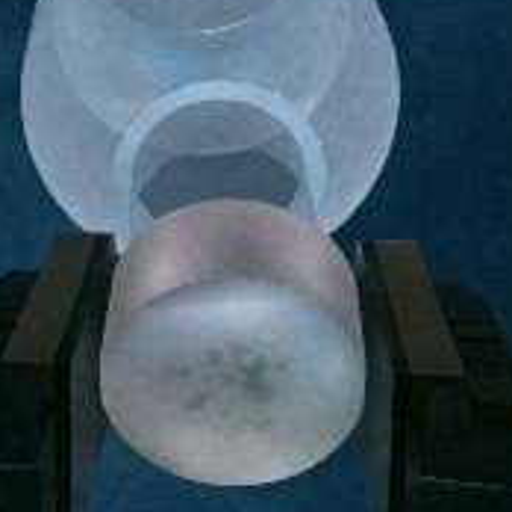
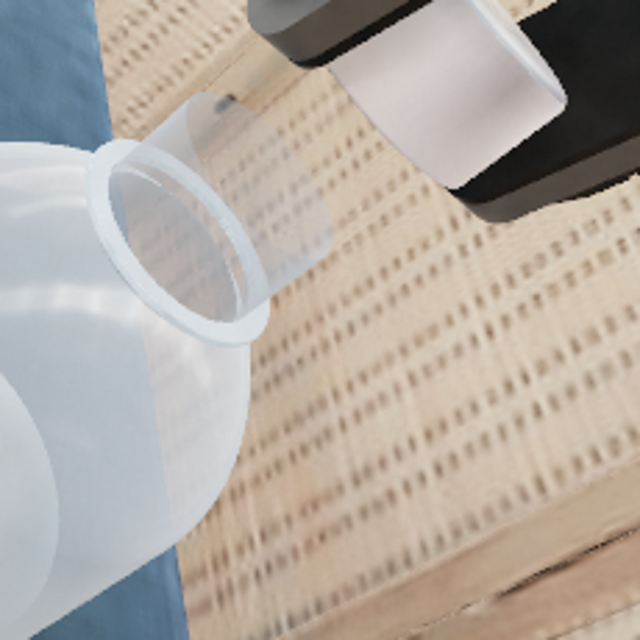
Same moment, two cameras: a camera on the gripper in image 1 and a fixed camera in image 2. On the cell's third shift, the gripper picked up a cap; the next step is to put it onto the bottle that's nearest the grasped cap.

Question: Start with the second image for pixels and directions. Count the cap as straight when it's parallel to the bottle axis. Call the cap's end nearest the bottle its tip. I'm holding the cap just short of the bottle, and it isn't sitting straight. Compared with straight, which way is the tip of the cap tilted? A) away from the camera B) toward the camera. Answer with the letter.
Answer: B
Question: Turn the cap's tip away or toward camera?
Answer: away
